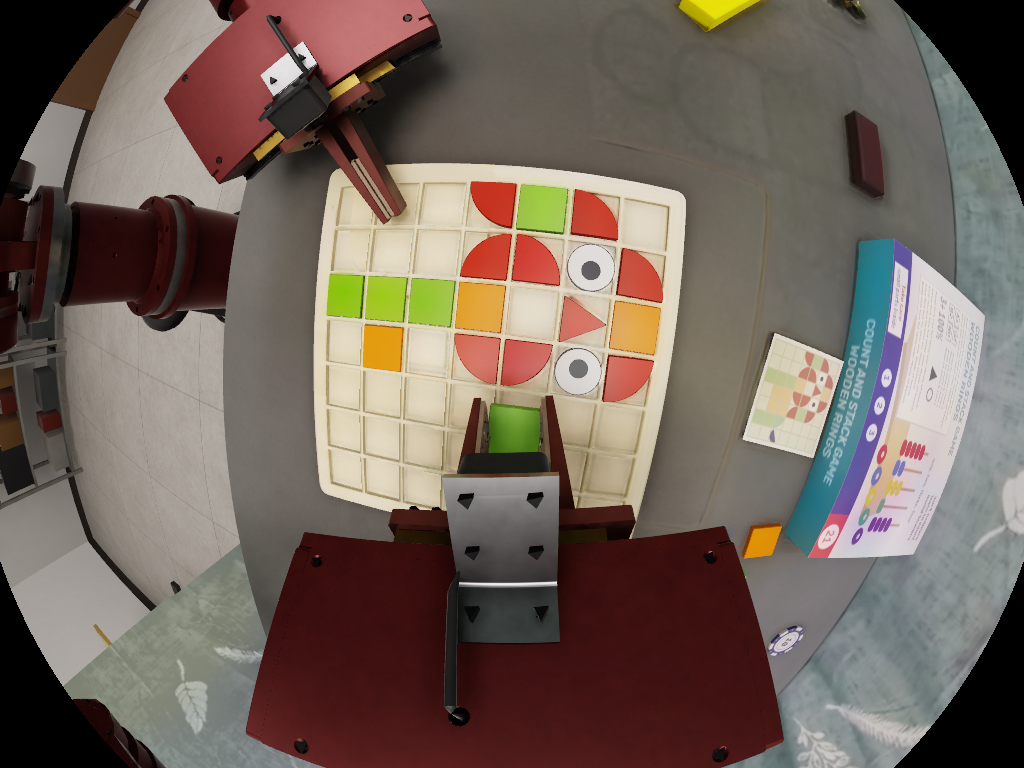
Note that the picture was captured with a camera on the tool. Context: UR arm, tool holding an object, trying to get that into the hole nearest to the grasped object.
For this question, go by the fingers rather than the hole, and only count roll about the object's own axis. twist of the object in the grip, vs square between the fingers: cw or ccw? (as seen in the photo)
cw
